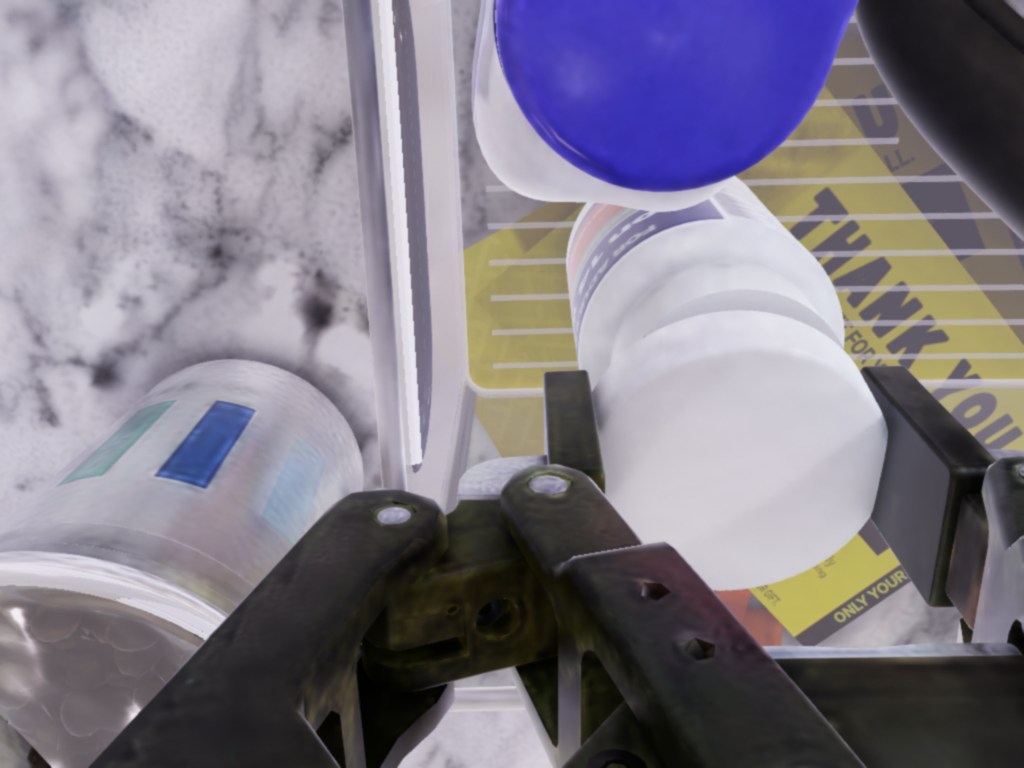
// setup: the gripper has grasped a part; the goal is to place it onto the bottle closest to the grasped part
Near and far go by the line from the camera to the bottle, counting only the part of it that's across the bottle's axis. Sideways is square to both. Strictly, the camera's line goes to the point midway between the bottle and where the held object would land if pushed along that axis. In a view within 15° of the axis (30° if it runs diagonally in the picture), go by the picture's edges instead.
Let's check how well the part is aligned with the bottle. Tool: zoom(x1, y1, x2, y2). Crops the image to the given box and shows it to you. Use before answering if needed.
zoom(460, 210, 920, 670)
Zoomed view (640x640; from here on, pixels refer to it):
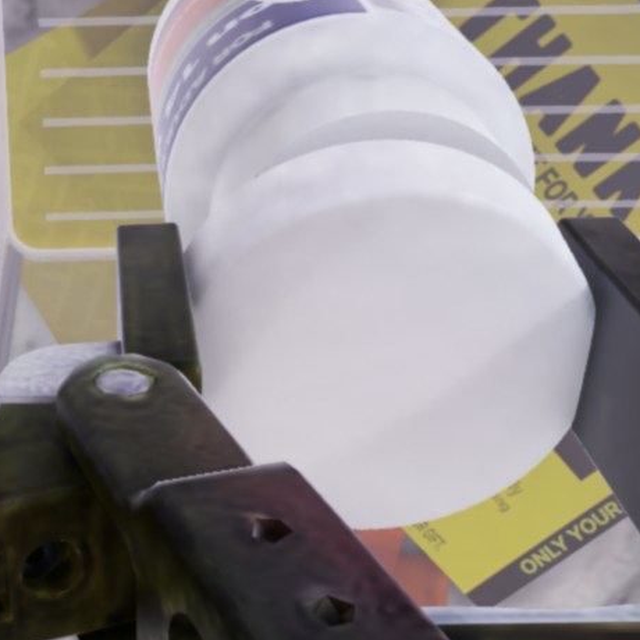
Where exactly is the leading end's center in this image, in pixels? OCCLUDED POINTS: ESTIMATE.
(366, 317)
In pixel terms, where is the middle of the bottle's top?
(382, 265)
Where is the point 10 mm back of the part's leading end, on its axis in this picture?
(381, 369)
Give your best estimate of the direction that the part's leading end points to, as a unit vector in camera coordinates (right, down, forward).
[0.01, -0.53, 0.85]
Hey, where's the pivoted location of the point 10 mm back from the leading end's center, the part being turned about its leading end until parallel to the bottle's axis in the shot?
(382, 358)
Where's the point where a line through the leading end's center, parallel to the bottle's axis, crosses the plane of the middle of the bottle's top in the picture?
(344, 260)
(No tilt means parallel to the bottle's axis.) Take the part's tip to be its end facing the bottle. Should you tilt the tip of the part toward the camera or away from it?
away
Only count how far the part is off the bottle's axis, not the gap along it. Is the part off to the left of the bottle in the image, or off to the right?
It's off to the left.
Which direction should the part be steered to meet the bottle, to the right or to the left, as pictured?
It should be steered to the right.
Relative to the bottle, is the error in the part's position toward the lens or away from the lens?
Toward the lens
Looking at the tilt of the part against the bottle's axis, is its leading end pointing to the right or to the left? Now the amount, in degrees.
Right, 3°
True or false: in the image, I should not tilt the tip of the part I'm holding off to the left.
False
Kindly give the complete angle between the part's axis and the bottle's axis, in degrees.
8°
